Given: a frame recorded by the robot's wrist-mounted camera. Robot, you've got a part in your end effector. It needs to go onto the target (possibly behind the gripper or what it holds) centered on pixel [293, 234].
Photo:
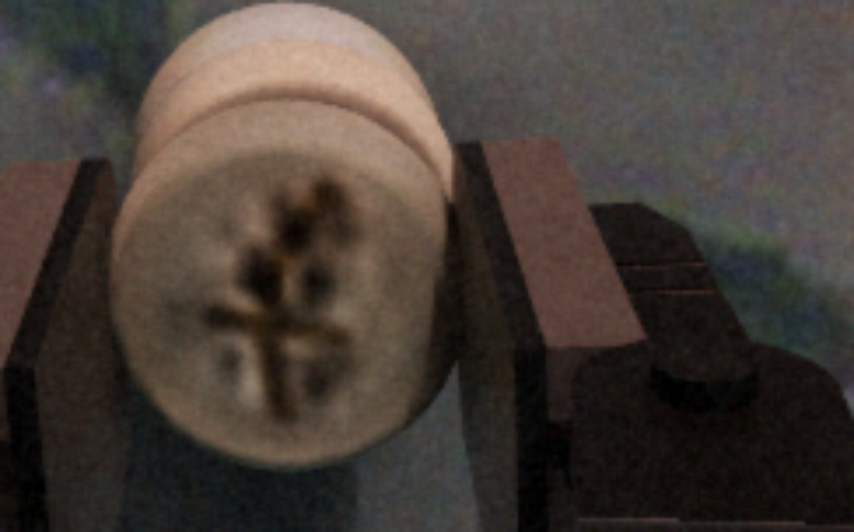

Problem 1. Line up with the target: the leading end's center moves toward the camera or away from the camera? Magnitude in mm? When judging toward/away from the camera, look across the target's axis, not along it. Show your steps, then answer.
Leading end at (288, 260), target at (293, 234)
Gap along the axis ≈ 3.8 mm
Pushed straight on, it lands at (288, 236)
Its miss has a component of 2.2 px away from the camera
Scale that way ≈ 12.49 px/mm
Offset = 2.2 / 12.49 = 0.2 mm
=> 0.2 mm toward

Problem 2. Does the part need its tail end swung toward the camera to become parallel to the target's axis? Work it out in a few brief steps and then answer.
If it were straight, the part would be seen about 26° from end-on
It's seen about 19° from end-on
Its tail end leans 26 - 19 = 7° toward the camera, so its leading end points away from the camera
=> no

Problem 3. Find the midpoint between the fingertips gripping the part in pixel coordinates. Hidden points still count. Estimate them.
(286, 322)

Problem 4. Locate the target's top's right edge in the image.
(459, 236)

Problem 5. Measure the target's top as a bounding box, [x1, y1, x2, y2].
[129, 81, 456, 377]

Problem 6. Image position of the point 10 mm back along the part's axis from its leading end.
(285, 308)

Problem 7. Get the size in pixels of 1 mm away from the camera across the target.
12.5

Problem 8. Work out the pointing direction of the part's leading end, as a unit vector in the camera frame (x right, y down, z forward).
[0.07, -0.23, 0.97]

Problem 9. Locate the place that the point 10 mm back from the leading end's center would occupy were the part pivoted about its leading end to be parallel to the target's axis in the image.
(287, 327)
